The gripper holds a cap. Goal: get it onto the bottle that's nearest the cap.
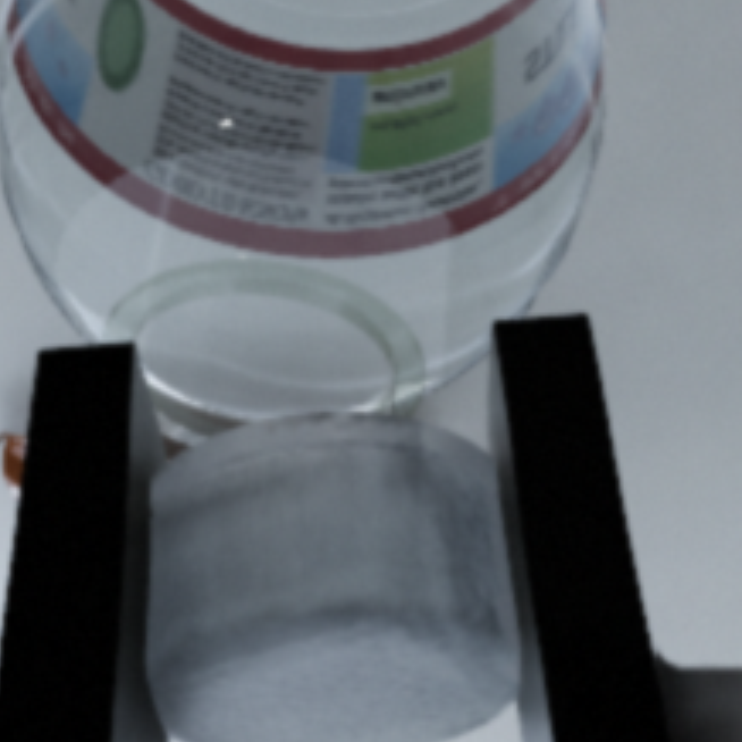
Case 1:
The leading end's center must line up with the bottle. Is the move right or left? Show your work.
Leading end at (323, 517), bottle at (261, 377)
Gap along the axis ≈ 20.8 mm
Pushed straight on, it lands at (343, 303)
Its miss has a component of 72.9 px right
Scale that way ≈ 11.4 px/mm
Offset = 72.9 / 11.4 = 6.4 mm
So: left
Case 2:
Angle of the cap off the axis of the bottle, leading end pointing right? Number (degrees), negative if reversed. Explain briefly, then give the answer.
Leading end at (323, 517)
10 mm back along its center line: (331, 639)
If it were straight, that would be at (311, 638)
The difference has a component of 20.5 px right
At about 13.95 px/mm, that's 20.5 / 13.95 = 1.5 mm
Its tail end leans asin(1.5 / 10) = 9° that way, so its leading end points left
So: -9
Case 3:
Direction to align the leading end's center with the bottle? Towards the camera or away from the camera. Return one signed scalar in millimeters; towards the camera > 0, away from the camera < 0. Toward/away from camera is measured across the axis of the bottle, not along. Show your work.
Leading end at (323, 517), bottle at (261, 377)
Gap along the axis ≈ 20.8 mm
Pushed straight on, it lands at (343, 303)
Its miss has a component of 82.5 px towards the camera
Scale that way ≈ 6.83 px/mm
Offset = 82.5 / 6.83 = 12.1 mm
So: -12.1
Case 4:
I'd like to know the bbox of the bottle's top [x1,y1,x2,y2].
[100, 273, 424, 465]
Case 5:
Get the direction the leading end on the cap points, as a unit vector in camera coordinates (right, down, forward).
[-0.07, -0.78, 0.62]
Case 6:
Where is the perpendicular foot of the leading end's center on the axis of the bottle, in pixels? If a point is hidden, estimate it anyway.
(233, 582)
